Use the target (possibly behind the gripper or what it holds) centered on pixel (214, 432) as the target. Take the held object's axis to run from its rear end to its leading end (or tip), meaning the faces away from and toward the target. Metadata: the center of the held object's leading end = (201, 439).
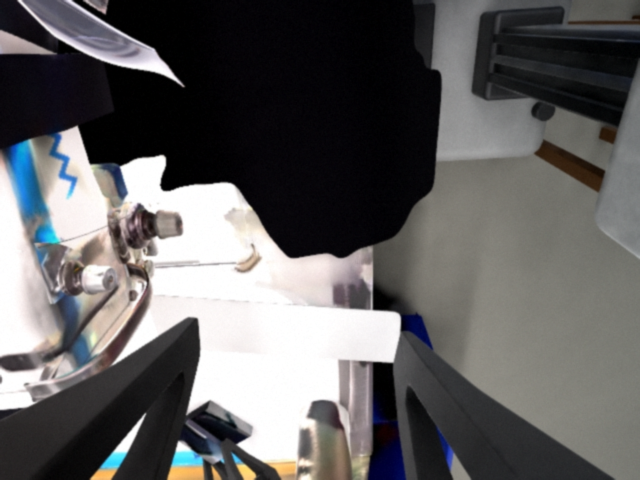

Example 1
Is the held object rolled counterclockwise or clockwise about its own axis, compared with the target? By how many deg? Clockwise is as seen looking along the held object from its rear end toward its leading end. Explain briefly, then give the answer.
Across its leading end, its midline runs from (178, 422) to (223, 454)
Matched to the target, that would run from (179, 422) to (223, 454)
So it's rolled about 1° counterclockwise
Answer: Counterclockwise, 1°
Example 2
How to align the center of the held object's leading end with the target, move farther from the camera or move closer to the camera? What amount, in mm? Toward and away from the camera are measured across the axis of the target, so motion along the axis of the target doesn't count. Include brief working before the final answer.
Leading end at (201, 439), target at (214, 432)
Gap along the axis ≈ 16.7 mm
Pushed straight on, it lands at (205, 427)
Its miss has a component of 3.1 px closer to the camera
Scale that way ≈ 0.49 px/mm
Offset = 3.1 / 0.49 = 6.3 mm
Answer: Farther, 6.3 mm
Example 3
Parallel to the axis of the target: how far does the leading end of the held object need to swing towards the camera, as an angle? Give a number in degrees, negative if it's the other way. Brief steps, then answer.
Leading end at (201, 439)
10 mm back along its center line: (199, 446)
If it were straight, that would be at (199, 446)
The difference has a component of 0.3 px closer to the camera
At about 0.5 px/mm, that's 0.3 / 0.5 = 0.6 mm
Its rear end leans asin(0.6 / 10) = 3° that way, so its leading end points farther from the camera
Answer: 3
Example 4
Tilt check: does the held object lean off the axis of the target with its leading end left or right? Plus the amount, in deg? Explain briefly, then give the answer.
Leading end at (201, 439)
10 mm back along its center line: (199, 446)
If it were straight, that would be at (199, 446)
The difference has a component of 0.7 px left
At about 0.81 px/mm, that's 0.7 / 0.81 = 0.9 mm
Its rear end leans asin(0.9 / 10) = 5° that way, so its leading end points right
Answer: Right, 5°
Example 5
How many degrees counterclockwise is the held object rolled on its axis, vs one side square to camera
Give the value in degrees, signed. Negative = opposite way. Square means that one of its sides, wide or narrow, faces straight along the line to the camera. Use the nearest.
-25
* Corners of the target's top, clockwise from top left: (177, 428), (205, 407), (251, 436), (222, 454)
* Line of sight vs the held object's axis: 54°
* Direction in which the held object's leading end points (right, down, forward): [0.06, -0.41, 0.91]
